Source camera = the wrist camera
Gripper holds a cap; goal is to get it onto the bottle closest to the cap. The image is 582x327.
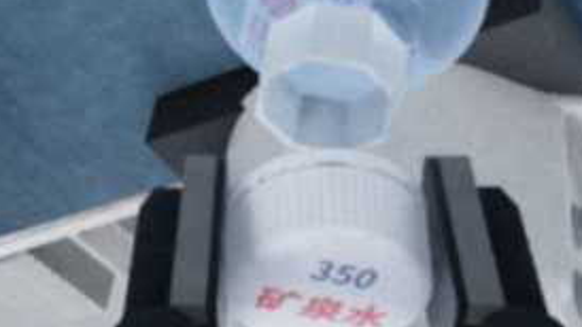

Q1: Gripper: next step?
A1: Tilt the cap's tail end 8° left and 3° away from the camera, pivoting on its leading end. Move the cap 2.2 mm left and 2.4 mm away from the camera. Then slide it straight on.
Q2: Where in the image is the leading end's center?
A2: (325, 214)
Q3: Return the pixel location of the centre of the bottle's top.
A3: (327, 108)
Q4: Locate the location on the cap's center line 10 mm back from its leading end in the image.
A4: (327, 262)
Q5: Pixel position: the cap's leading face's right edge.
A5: (424, 217)
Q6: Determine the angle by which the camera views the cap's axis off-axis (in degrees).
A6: 51
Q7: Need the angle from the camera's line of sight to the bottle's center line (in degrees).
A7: 48
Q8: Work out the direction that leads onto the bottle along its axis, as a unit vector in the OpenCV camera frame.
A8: [0.14, -0.80, 0.58]
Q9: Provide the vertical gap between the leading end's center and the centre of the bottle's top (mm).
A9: 25.5
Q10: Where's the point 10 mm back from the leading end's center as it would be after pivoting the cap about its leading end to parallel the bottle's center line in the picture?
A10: (318, 263)
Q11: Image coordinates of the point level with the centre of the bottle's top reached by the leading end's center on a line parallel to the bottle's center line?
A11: (340, 101)
